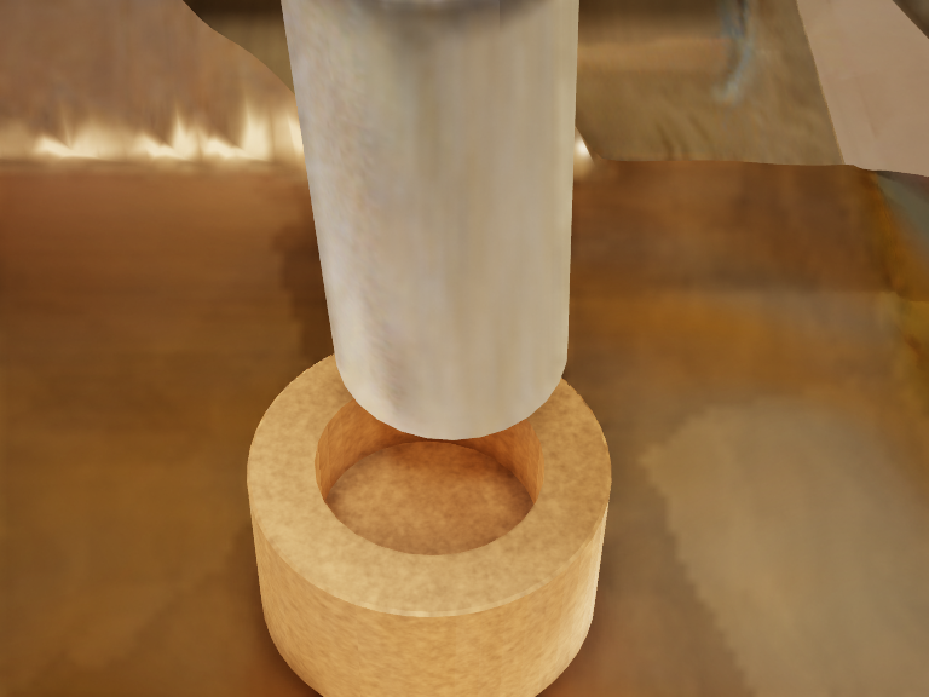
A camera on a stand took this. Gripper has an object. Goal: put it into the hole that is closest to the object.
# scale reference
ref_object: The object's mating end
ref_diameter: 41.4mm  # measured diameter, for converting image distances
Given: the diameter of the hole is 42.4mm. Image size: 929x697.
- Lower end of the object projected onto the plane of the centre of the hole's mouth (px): (449, 436)
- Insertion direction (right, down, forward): [-0.02, 0.69, 0.73]
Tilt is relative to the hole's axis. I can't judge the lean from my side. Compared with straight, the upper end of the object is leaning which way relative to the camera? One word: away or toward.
toward
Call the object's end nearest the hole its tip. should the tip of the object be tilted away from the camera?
no
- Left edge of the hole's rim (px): (314, 460)
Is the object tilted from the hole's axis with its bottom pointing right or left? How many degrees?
1° right
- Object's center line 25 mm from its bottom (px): (449, 252)
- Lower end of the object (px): (451, 345)
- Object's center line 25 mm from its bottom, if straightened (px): (453, 241)
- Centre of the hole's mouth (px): (429, 461)
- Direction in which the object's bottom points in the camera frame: [0.00, 0.61, 0.79]
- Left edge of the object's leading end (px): (333, 346)
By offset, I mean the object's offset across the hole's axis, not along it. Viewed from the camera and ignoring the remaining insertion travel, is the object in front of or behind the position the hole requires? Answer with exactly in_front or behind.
behind
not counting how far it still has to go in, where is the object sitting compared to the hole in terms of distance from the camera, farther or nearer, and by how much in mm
farther, 6.1 mm
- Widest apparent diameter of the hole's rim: 229 px
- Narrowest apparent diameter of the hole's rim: 177 px
